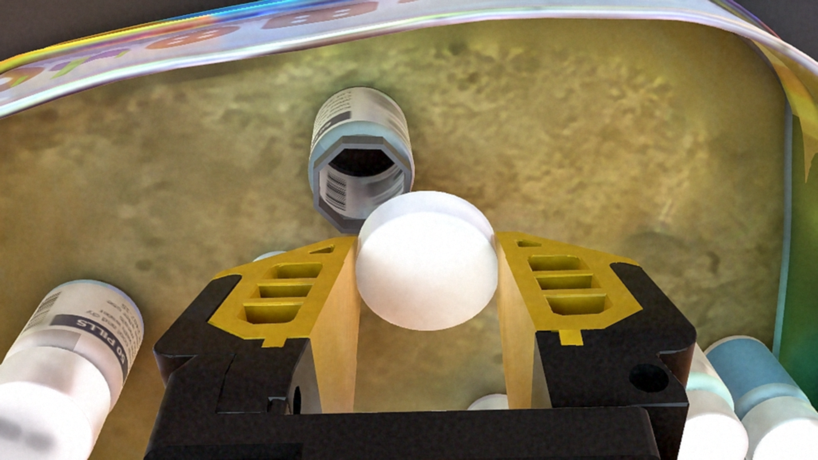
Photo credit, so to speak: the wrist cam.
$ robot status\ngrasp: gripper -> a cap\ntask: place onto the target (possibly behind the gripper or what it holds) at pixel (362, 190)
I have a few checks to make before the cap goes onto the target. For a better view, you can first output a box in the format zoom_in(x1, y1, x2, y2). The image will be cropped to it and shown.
zoom_in(310, 20, 670, 380)
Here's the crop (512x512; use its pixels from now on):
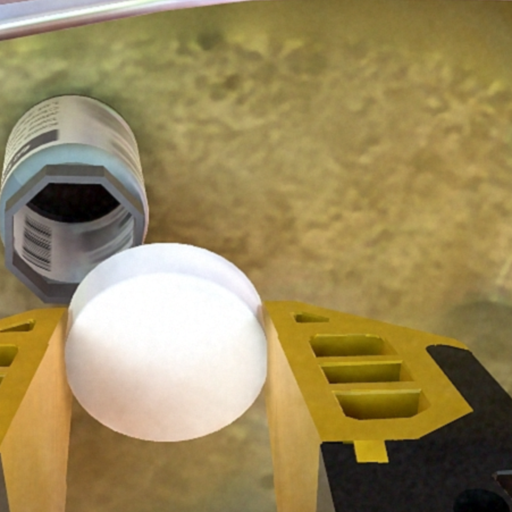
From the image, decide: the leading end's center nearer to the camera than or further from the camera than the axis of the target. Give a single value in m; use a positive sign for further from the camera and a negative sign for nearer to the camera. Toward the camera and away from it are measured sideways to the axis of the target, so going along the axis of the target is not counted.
0.005
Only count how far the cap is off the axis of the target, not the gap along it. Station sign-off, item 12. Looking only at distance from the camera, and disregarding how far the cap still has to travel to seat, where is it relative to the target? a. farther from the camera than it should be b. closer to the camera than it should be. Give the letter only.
a
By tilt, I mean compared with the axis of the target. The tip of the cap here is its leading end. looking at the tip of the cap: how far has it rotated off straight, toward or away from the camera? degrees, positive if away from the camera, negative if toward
-8°
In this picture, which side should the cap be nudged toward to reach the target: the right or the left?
It should be nudged toward the left.
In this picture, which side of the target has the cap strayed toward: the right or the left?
It has strayed toward the right.
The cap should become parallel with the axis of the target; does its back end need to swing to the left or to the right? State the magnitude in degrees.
5° right
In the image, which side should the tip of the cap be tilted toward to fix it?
Left
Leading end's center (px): (165, 326)
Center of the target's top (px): (74, 241)
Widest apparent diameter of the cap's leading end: 198 px
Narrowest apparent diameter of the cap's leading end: 162 px
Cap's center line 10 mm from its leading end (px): (166, 361)
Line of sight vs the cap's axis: 35°
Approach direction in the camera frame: [-0.06, -0.42, 0.91]
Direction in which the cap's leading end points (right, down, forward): [0.01, -0.55, 0.84]
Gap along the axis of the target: 0.030 m
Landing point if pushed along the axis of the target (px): (153, 257)
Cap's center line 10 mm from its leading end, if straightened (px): (170, 353)
